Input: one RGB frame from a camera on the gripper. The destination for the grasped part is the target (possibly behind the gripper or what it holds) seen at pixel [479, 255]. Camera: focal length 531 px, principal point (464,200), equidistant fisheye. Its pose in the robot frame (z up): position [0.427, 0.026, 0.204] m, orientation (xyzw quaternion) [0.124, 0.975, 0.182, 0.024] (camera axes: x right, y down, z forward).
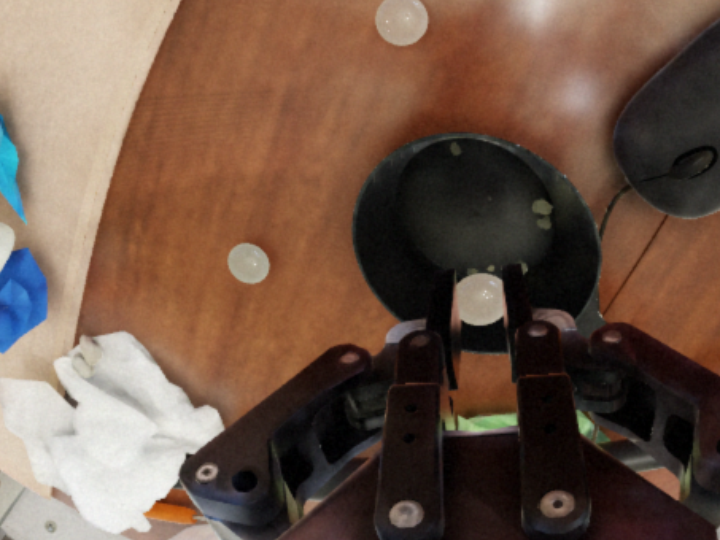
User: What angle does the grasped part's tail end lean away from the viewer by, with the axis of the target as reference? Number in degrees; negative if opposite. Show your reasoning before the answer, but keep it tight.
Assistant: Leading end at (480,292)
10 mm back along its center line: (481,310)
If it were straight, that would be at (481,308)
The difference has a component of 2.6 px away from the viewer
At about 2.55 px/mm, that's 2.6 / 2.55 = 1.0 mm
Its tail end leans asin(1.0 / 10) = 6° that way, so its leading end points toward the viewer
So: 6
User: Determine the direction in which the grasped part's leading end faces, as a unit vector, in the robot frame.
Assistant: [-0.01, -0.10, -0.99]
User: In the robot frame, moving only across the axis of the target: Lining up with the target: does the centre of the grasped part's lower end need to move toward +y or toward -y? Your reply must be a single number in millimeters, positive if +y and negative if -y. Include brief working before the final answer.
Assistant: Move to the right ≈ 0.3 mm, along [-0.98, 0.19, 0.00]
Move away from the viewer ≈ -10.0 mm, along [0.19, 0.98, 0.00]
y: 0.3 × 0.19 + -10.0 × 0.98 = -9.7 mm
So: -9.7
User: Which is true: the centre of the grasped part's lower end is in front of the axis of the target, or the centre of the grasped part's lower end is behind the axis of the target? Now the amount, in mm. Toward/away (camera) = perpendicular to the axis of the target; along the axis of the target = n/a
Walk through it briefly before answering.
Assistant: Leading end at (480,292), target at (479,255)
Gap along the axis ≈ 8.2 mm
Pushed straight in, it lands at (479,280)
Its miss has a component of 25.0 px away from the viewer
Scale that way ≈ 2.49 px/mm
Offset = 25.0 / 2.49 = 10.0 mm
So: behind, 10.0 mm
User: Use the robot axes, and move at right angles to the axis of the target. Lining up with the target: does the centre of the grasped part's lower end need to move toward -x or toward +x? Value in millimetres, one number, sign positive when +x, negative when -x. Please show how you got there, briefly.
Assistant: Move to the right ≈ 0.3 mm, along [-0.98, 0.19, 0.00]
Move away from the viewer ≈ -10.0 mm, along [0.19, 0.98, 0.00]
x: 0.3 × -0.98 + -10.0 × 0.19 = -2.2 mm
So: -2.2
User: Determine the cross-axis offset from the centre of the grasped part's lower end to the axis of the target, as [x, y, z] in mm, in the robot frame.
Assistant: [-2.3, -9.8, 0.0]
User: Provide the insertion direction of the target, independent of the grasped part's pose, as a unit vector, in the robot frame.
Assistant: [0.00, 0.00, -1.00]
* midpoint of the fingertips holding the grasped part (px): (480,293)
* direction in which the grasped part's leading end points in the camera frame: [-0.01, -0.45, 0.89]
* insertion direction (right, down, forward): [0.00, -0.36, 0.93]
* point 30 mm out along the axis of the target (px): (481,301)
